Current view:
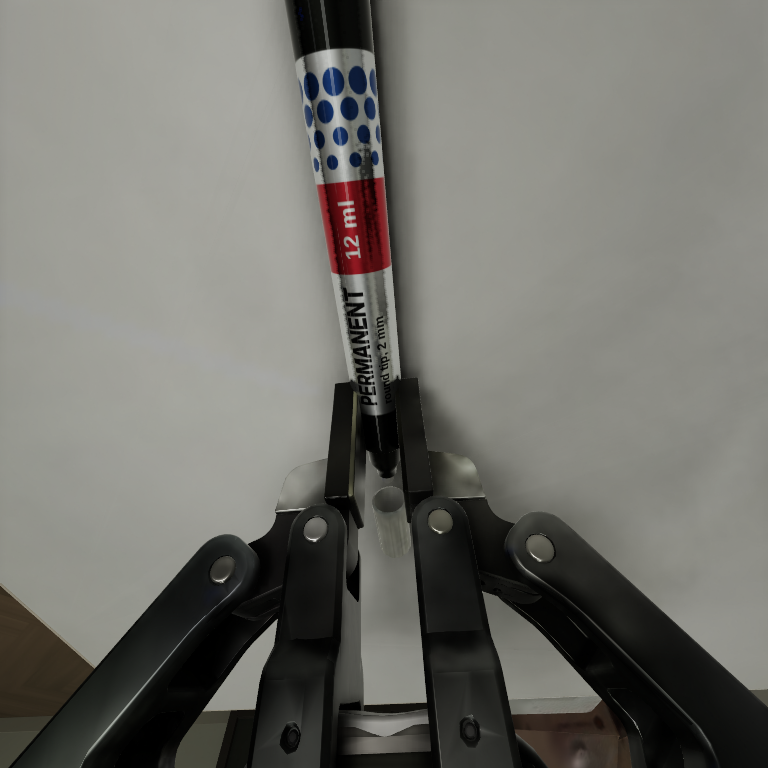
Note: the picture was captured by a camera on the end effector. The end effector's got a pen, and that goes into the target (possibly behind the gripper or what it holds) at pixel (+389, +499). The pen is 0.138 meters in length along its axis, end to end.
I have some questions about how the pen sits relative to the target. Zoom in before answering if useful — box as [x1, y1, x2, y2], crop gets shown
[330, 420, 460, 550]
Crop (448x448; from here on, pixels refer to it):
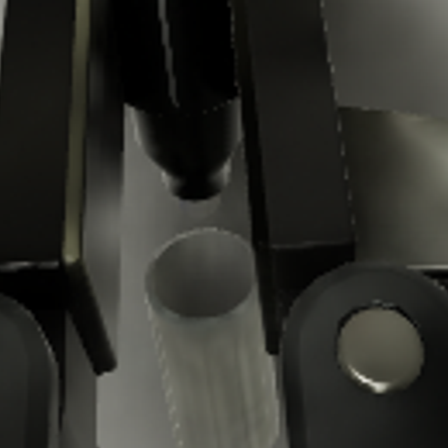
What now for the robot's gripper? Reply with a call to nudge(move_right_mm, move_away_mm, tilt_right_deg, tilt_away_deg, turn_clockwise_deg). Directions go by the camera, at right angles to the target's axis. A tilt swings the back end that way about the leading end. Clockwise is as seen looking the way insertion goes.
nudge(-0.7, 0.3, -1, 0, 0)
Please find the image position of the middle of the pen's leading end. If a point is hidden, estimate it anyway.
(201, 218)
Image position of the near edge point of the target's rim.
(210, 317)
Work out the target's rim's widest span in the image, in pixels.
106 px
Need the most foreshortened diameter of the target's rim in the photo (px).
84 px
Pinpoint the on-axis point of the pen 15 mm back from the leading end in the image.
(188, 112)
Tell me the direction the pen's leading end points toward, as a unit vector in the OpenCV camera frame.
[0.10, 0.85, 0.52]
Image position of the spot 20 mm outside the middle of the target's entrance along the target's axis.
(183, 140)
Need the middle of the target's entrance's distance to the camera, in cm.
13.8 cm
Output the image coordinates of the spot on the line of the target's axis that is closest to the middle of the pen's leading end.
(195, 216)
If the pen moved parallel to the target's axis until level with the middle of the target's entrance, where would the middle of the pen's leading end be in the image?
(210, 275)
